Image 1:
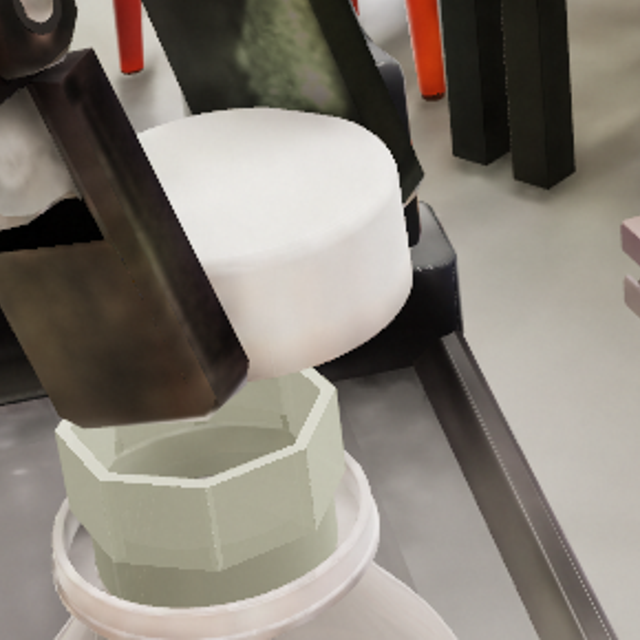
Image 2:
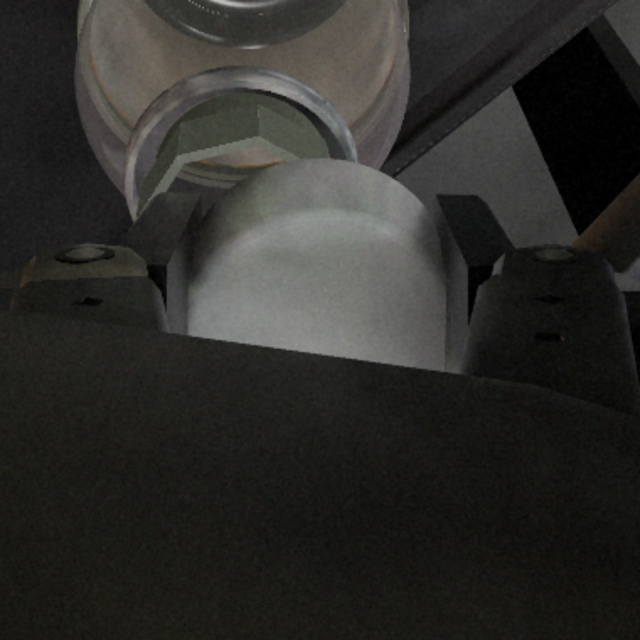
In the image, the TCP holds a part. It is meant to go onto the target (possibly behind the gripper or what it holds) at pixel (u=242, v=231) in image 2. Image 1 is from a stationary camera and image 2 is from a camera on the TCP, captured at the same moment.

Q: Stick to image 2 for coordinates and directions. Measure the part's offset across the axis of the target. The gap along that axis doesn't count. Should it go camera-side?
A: Yes.
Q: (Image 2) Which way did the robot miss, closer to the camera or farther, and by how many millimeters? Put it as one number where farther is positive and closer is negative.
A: +1.9 mm
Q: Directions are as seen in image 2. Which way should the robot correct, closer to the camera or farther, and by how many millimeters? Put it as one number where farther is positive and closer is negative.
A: -1.9 mm
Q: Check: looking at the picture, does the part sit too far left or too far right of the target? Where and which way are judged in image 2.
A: Too far right
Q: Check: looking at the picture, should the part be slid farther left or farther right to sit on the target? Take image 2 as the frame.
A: Farther left
